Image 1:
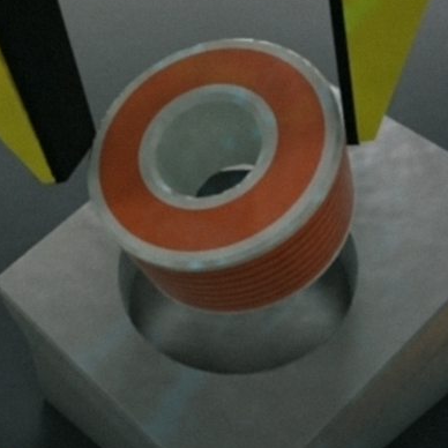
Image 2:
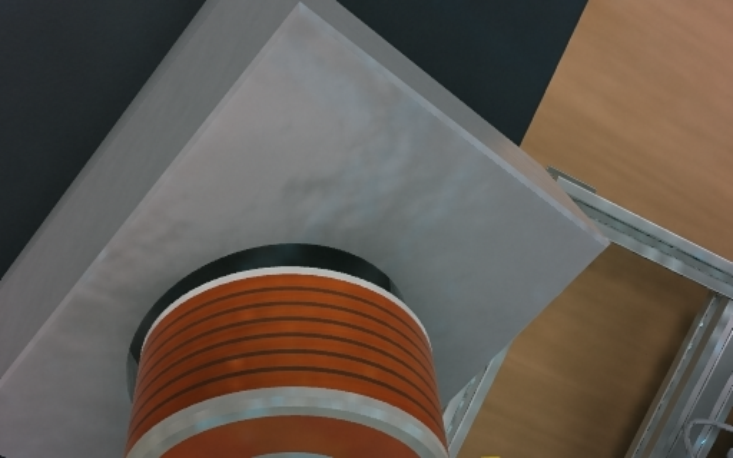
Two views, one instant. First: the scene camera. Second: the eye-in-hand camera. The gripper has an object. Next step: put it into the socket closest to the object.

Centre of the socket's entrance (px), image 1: (234, 264)
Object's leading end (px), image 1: (238, 209)
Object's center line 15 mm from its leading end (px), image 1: (218, 170)
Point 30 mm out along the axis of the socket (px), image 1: (227, 169)
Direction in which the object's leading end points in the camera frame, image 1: [0.35, 0.36, 0.87]
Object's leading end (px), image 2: (288, 367)
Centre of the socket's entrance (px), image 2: (275, 363)
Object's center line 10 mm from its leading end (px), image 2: (288, 421)
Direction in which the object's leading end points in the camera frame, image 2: [-0.07, -0.66, 0.75]
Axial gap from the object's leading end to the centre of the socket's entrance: 8.9 mm
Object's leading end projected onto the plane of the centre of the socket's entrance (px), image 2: (278, 330)
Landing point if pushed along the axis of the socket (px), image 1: (240, 234)
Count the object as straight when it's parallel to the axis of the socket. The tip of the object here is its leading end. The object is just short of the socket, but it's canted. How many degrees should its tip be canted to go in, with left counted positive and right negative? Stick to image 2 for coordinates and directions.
+12°
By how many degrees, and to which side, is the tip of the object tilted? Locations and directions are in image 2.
12° to the right
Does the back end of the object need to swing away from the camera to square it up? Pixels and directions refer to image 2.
No
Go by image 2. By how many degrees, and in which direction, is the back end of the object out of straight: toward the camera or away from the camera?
6°, away from the camera
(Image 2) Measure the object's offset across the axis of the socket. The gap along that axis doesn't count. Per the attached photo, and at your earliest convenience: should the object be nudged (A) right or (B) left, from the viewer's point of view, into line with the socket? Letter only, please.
B
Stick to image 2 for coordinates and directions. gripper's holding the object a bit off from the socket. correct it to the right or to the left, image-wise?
to the left
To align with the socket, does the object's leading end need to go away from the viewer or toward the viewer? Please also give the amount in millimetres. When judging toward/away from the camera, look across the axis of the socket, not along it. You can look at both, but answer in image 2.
6.9 mm away
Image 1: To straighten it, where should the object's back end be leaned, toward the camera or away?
It should be leaned away from the camera.
